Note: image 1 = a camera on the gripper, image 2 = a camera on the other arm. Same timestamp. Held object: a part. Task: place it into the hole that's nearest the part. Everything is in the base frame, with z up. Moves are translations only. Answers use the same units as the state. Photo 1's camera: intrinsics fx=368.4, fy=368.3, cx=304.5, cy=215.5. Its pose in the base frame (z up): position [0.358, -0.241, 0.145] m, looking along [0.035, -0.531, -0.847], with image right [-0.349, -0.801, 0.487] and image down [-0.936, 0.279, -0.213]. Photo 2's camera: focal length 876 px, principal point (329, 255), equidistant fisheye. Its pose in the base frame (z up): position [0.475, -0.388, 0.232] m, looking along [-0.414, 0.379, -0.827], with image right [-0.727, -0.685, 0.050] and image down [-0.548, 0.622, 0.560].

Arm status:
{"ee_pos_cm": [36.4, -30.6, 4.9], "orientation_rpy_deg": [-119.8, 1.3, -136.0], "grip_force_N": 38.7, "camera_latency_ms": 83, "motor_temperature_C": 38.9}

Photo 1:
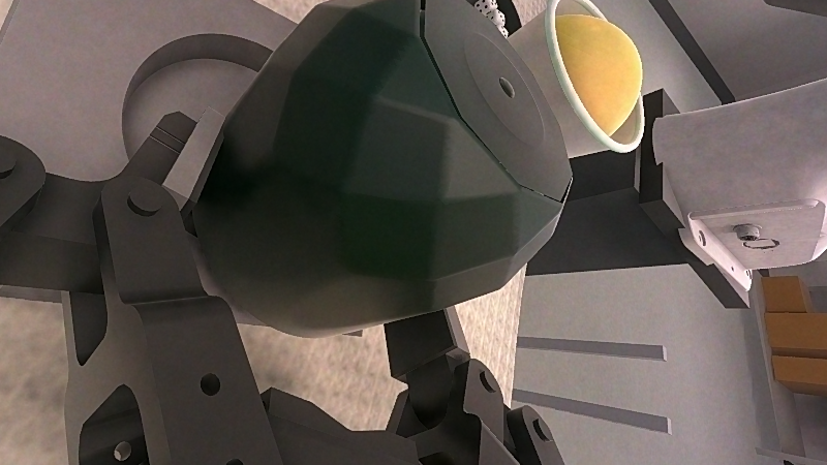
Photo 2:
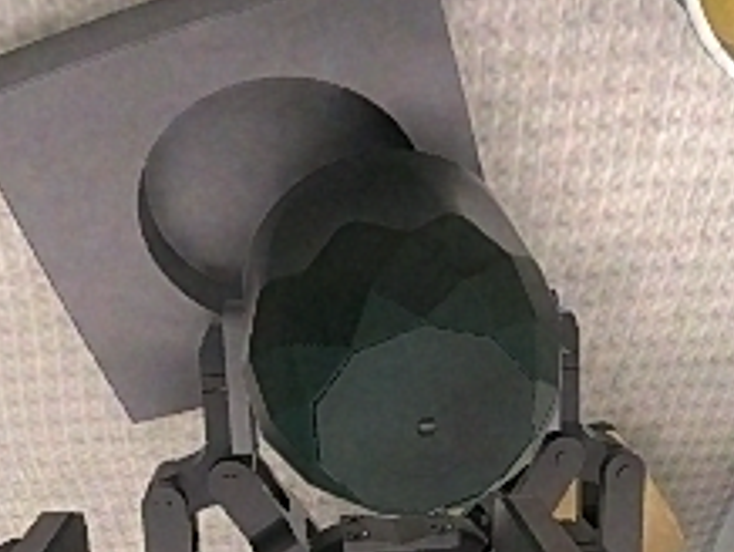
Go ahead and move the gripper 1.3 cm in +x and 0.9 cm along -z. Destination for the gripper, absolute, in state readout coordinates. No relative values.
[37.7, -30.6, 4.0]
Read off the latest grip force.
38.7 N
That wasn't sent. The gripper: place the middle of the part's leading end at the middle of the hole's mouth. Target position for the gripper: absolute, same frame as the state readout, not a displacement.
[39.6, -30.1, 3.9]
